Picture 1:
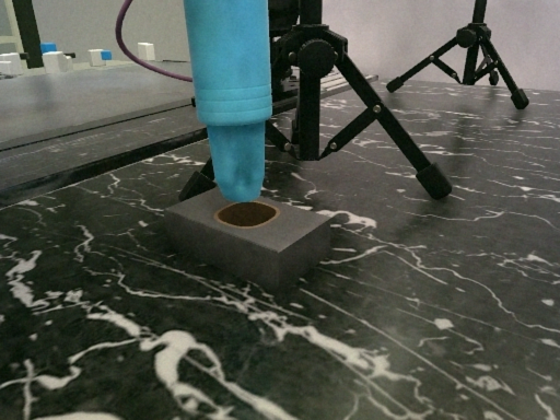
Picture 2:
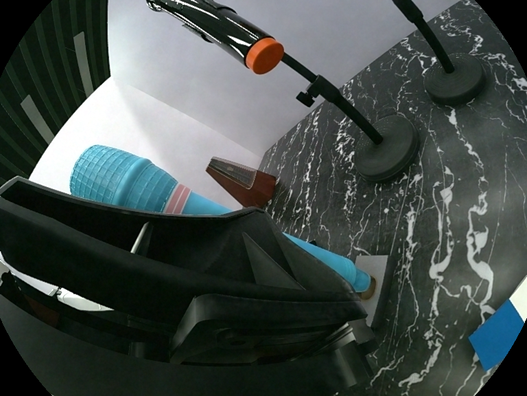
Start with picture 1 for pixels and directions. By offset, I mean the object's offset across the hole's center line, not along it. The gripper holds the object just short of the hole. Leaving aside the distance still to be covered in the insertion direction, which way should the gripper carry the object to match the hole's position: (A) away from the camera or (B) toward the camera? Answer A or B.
A
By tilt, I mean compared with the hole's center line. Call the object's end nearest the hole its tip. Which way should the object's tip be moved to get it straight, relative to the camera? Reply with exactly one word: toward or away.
away
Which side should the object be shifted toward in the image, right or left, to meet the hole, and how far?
Right, 2.2 mm
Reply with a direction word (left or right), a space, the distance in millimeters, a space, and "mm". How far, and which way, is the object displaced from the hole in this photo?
left 2.2 mm
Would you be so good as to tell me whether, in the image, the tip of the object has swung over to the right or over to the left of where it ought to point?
It has swung 2° over to the right.
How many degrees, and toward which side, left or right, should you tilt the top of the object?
2 degrees, right
